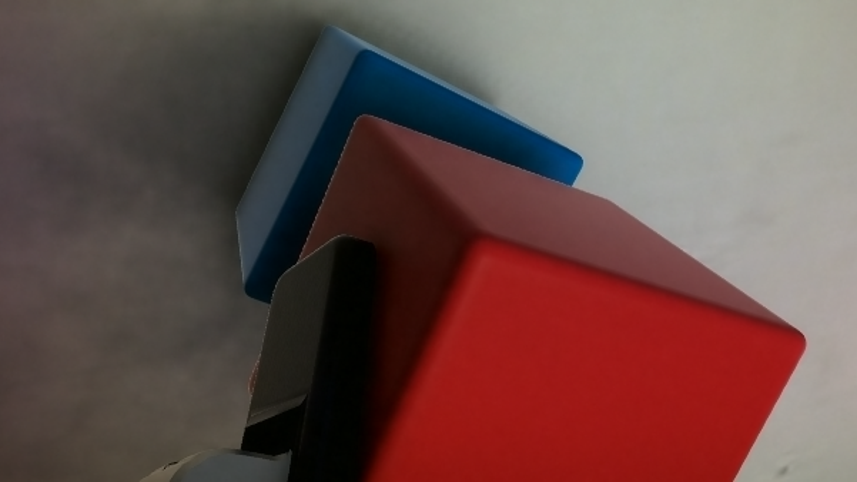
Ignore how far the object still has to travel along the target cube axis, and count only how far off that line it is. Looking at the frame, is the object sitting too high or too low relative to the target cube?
Too low
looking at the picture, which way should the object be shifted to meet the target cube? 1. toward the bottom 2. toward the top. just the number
2
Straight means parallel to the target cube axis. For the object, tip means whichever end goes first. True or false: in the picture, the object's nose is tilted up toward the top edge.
True
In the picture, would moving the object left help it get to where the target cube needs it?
No
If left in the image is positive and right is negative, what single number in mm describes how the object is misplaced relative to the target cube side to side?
+1.9 mm
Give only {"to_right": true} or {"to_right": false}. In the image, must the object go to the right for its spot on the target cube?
{"to_right": true}
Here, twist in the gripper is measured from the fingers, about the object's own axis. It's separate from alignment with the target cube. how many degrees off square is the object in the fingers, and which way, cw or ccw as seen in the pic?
4.6° ccw
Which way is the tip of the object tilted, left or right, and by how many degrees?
Left, 3.8 degrees
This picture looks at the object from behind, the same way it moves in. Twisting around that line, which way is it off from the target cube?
Counterclockwise.
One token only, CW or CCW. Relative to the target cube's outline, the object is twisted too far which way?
CCW
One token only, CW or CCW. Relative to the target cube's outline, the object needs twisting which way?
CW
